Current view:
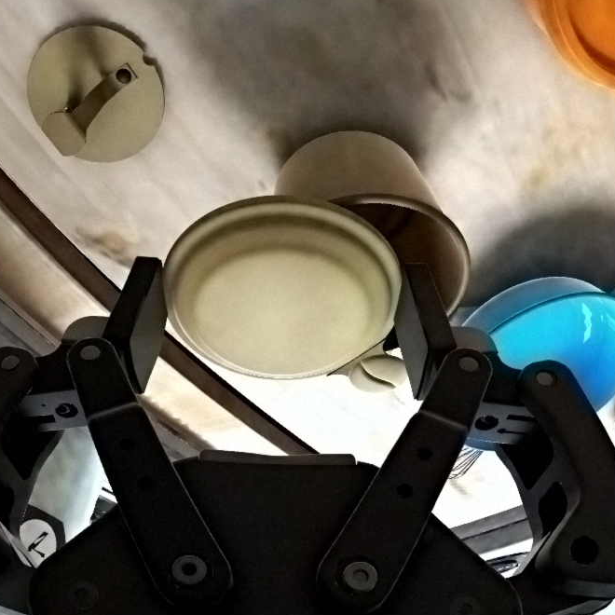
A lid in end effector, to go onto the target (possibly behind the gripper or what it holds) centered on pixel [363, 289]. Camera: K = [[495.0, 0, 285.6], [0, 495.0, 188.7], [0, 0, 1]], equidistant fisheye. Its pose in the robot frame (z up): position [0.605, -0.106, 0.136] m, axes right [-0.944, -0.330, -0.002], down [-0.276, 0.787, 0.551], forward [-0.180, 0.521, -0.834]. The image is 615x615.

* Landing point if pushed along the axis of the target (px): (281, 291)
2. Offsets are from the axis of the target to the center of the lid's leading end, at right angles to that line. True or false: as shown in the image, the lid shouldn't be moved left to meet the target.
True
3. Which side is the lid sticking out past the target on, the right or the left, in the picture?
left
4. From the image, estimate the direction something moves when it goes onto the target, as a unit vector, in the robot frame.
[0.00, 0.00, -1.00]
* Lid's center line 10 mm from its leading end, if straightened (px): (281, 323)
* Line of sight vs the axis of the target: 46°
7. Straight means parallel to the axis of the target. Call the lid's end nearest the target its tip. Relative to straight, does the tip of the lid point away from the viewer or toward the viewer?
away
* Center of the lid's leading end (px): (281, 299)
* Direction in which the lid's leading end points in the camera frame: [0.00, -0.50, 0.87]
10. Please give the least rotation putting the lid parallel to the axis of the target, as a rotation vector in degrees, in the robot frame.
[-3, -1, 0]
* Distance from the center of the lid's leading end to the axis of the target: 25.7 mm
